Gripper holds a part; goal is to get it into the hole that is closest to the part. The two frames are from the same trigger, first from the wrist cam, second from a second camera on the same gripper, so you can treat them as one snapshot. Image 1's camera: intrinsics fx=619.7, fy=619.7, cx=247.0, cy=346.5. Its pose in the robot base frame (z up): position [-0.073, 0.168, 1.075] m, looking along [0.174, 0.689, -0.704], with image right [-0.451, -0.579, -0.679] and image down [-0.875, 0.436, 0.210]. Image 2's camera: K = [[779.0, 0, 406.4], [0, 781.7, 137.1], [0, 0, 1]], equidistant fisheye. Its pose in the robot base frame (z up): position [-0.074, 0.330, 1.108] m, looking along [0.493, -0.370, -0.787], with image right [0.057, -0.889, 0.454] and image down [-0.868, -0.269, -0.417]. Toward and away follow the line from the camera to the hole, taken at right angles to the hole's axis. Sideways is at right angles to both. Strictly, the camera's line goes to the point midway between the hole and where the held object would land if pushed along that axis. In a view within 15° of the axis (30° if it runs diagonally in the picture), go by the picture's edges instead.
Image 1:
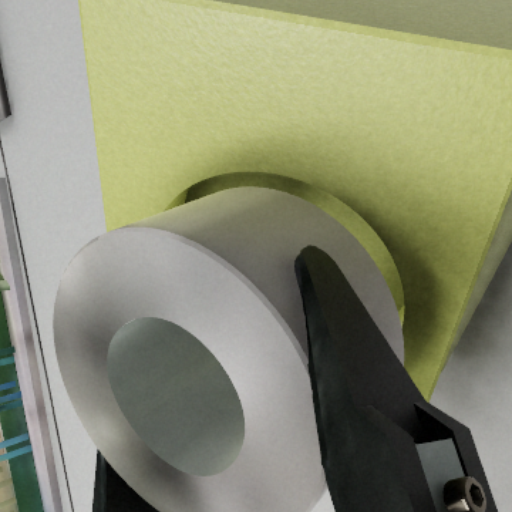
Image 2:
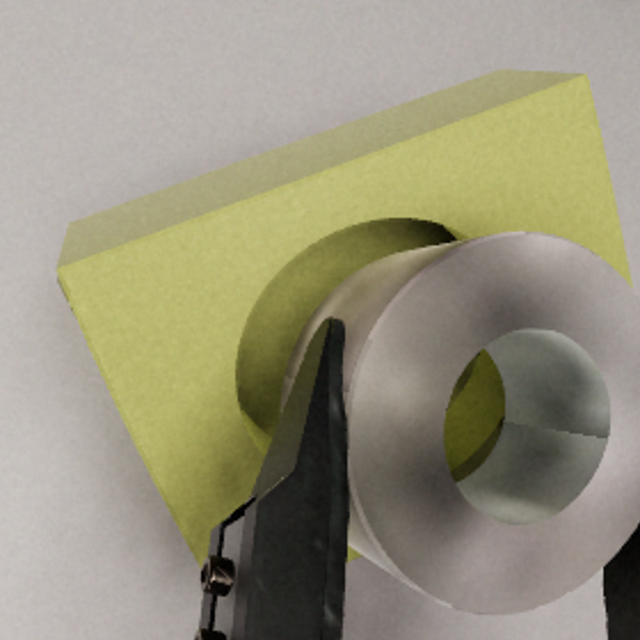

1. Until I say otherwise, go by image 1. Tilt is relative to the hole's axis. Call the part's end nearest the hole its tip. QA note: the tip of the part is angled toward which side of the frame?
Right

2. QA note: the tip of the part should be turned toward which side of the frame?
Left

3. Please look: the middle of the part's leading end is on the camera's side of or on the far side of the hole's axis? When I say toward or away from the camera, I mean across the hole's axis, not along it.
Camera's side

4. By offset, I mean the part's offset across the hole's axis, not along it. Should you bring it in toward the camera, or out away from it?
Out away from it

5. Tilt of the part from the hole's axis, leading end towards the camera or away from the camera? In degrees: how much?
Away, 6.4°

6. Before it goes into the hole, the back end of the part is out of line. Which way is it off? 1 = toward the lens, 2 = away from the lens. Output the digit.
1
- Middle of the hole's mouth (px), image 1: (269, 295)
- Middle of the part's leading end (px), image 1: (267, 331)
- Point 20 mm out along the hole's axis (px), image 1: (240, 349)
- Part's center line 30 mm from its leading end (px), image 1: (180, 392)
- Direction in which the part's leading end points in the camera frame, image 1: [0.56, -0.40, 0.73]
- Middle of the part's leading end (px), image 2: (435, 408)
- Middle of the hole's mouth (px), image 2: (388, 367)
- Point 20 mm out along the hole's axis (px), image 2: (425, 406)
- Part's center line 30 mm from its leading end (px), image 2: (523, 425)
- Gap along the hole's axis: 0.0154 m
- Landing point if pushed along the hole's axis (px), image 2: (407, 379)
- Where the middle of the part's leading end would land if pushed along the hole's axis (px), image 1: (287, 290)

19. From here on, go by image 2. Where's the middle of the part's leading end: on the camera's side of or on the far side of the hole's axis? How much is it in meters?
Far side, 0.0052 m

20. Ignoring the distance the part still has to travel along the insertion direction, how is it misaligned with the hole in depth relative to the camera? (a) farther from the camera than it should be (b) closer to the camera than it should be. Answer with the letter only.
a
